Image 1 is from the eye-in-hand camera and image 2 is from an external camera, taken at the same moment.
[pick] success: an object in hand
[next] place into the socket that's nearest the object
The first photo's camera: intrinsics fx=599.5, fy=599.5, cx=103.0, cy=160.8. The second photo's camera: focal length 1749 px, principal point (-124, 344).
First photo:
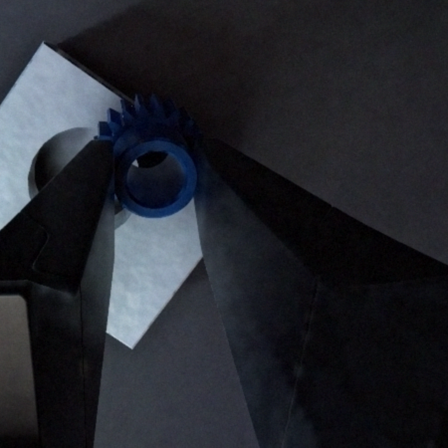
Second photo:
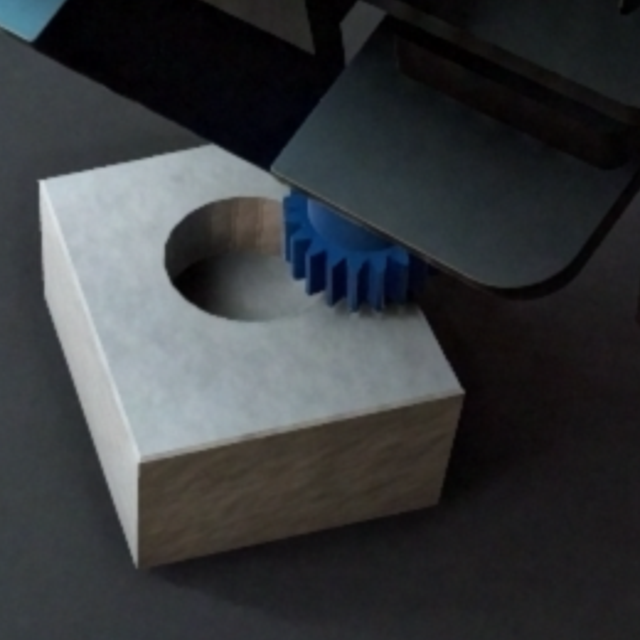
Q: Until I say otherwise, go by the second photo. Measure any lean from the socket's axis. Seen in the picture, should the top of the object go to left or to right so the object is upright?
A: right

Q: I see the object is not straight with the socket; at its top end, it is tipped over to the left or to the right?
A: It is tipped to the left.

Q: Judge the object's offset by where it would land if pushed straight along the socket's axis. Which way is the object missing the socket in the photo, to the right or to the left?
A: It's missing it to the right.

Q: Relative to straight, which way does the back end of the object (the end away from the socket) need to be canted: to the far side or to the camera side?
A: Far side

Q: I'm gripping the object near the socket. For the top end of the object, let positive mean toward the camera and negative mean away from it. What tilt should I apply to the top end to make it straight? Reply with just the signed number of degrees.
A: -9
